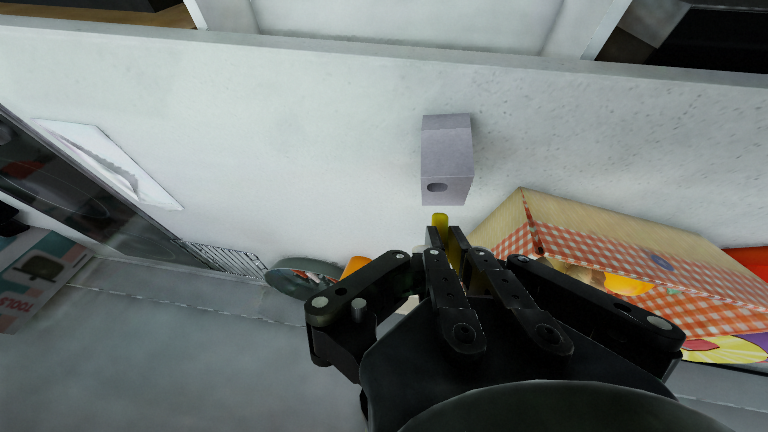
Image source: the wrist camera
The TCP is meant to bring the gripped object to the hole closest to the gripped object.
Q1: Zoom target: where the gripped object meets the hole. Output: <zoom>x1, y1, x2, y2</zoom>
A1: <zoom>400, 160, 500, 260</zoom>
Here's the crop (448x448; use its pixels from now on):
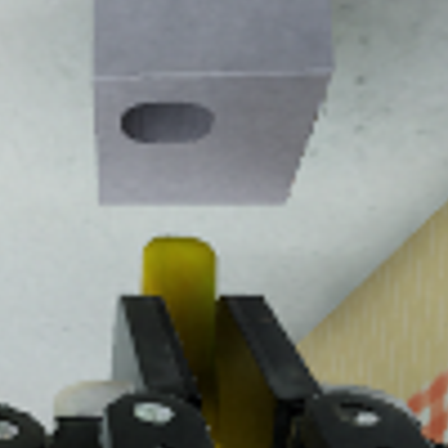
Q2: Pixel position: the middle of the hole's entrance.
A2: (166, 123)
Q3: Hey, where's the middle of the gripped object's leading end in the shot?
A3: (179, 243)
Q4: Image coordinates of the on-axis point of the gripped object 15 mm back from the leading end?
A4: (178, 327)
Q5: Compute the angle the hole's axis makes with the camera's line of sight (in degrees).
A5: 62°
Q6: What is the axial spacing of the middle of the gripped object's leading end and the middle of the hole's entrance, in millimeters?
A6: 25.9 mm
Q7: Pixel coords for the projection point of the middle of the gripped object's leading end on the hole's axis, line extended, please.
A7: (168, 255)
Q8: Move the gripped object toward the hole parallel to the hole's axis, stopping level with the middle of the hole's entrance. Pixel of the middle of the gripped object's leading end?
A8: (176, 107)
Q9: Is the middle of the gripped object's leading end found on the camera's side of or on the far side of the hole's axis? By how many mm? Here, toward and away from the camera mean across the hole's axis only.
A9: camera's side, 5.9 mm
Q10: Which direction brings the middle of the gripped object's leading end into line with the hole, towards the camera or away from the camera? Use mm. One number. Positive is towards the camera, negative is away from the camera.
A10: -5.9
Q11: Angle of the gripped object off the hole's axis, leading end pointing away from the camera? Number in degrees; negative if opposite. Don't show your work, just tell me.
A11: 0
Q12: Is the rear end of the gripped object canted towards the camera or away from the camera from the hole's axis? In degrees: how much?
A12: 0°
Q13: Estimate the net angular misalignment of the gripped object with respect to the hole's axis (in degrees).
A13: 1°
